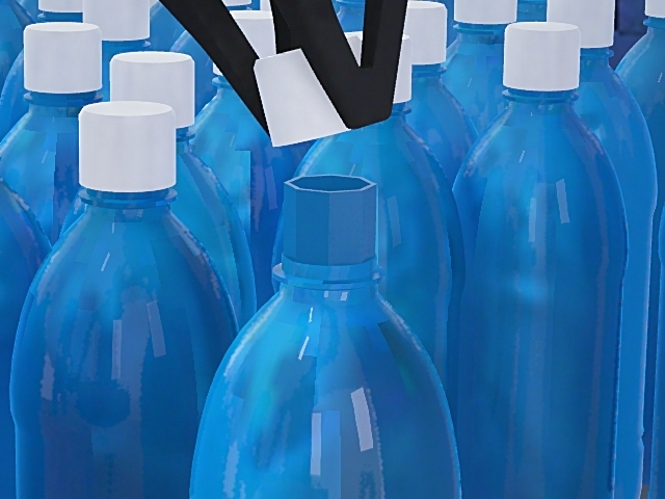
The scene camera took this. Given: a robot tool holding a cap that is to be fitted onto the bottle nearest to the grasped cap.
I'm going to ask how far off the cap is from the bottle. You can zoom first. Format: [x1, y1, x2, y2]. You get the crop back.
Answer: [290, 50, 460, 220]
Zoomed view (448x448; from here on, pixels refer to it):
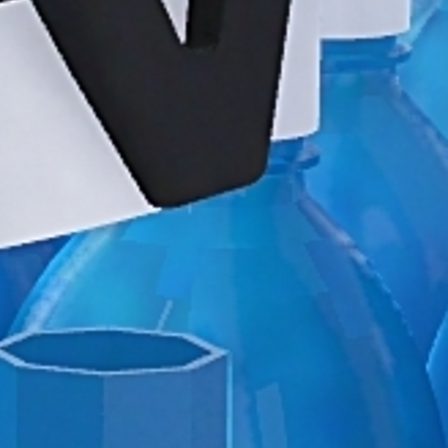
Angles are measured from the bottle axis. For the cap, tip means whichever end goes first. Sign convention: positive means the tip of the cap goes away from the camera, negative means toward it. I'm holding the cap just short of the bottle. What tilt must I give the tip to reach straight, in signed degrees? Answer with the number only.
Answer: 7
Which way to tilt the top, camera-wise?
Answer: Toward the camera.
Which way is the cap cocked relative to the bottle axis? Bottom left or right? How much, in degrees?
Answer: 15° right
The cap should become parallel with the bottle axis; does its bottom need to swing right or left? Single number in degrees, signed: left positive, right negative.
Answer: +15
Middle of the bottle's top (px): (106, 350)
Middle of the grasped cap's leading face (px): (97, 218)
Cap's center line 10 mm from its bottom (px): (74, 125)
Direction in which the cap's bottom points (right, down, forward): [0.24, 0.97, 0.10]
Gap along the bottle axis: 14.3 mm
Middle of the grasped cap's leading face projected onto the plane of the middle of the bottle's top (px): (95, 352)
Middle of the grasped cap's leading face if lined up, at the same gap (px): (108, 216)
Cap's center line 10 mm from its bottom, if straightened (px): (99, 123)
